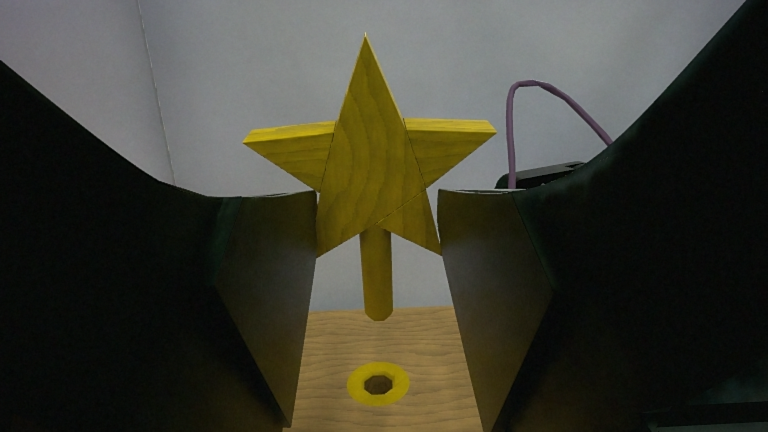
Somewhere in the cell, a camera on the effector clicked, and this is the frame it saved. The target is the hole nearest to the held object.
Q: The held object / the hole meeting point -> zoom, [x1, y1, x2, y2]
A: [250, 200, 480, 430]
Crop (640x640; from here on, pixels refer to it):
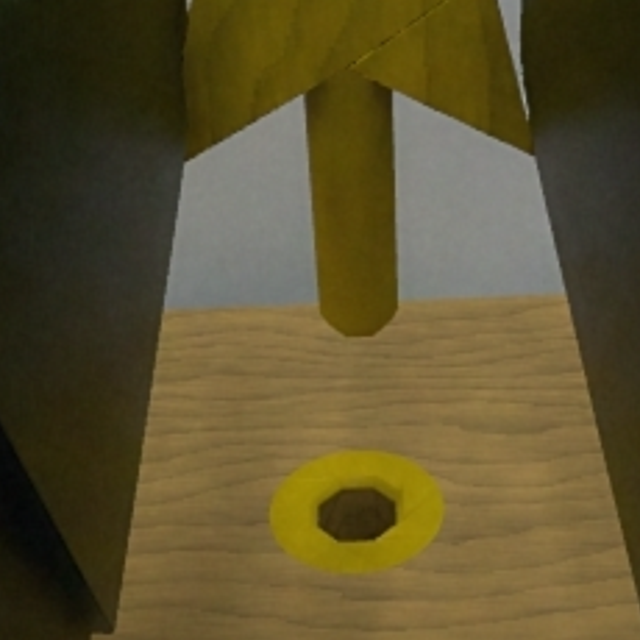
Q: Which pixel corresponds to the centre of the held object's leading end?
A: [359, 316]
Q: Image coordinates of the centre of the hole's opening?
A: [356, 507]
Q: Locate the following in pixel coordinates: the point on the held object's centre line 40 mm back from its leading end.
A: [346, 50]
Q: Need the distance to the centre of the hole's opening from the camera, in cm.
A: 16.8 cm
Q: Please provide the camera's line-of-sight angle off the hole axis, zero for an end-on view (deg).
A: 50°
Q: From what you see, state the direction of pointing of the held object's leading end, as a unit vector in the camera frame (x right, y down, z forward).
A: [0.03, 0.87, 0.50]
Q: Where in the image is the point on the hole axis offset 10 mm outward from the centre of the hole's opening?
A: [353, 446]
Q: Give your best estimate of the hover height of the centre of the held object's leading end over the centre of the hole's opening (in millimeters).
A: 29.7 mm
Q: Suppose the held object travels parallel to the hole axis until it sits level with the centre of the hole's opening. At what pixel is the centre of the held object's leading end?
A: [369, 506]
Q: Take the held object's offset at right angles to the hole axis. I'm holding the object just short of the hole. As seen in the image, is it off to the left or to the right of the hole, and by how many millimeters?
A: To the right, 1.7 mm
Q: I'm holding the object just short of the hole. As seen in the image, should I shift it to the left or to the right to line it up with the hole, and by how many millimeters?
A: To the left, 1.7 mm
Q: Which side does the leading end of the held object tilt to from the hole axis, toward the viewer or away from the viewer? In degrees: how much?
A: away, 12°
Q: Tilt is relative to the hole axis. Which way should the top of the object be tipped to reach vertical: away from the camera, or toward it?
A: away
